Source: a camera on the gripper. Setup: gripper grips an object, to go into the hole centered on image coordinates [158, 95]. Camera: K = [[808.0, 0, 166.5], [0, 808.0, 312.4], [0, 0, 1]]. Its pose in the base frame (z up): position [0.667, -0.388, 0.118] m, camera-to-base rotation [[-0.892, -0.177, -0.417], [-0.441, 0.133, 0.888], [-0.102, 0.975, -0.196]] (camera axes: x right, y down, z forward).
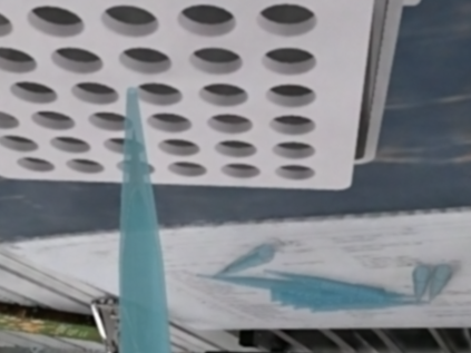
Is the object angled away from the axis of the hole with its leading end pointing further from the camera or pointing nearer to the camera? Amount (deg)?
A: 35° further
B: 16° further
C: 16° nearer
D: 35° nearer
B
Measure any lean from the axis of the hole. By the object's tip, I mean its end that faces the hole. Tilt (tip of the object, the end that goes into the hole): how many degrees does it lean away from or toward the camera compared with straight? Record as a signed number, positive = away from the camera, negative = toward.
16°
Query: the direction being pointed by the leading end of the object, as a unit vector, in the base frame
[0.02, 0.31, -0.95]
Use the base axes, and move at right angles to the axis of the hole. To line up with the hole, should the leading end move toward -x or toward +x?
-x
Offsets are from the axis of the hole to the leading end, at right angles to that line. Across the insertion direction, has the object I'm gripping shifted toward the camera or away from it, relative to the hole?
It has shifted toward the camera.
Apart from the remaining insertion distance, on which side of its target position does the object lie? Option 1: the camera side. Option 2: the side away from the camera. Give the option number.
1
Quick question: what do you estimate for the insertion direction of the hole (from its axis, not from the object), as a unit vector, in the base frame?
[0.00, 0.00, -1.00]
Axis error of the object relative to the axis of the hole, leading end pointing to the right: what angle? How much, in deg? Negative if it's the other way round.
-8
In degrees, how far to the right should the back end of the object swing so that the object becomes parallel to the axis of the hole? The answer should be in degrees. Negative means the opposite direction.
-8
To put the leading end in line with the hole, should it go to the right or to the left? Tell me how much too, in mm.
4.3 mm right
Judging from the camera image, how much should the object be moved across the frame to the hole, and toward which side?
4.3 mm toward the right
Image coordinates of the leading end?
(131, 90)
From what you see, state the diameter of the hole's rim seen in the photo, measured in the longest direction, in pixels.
48
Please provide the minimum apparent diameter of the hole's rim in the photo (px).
22
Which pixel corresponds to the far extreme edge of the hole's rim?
(156, 105)
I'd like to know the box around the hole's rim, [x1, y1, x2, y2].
[134, 83, 182, 106]
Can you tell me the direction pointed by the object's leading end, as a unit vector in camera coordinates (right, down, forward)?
[-0.06, -0.89, 0.45]
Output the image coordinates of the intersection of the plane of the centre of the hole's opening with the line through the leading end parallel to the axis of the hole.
(132, 79)
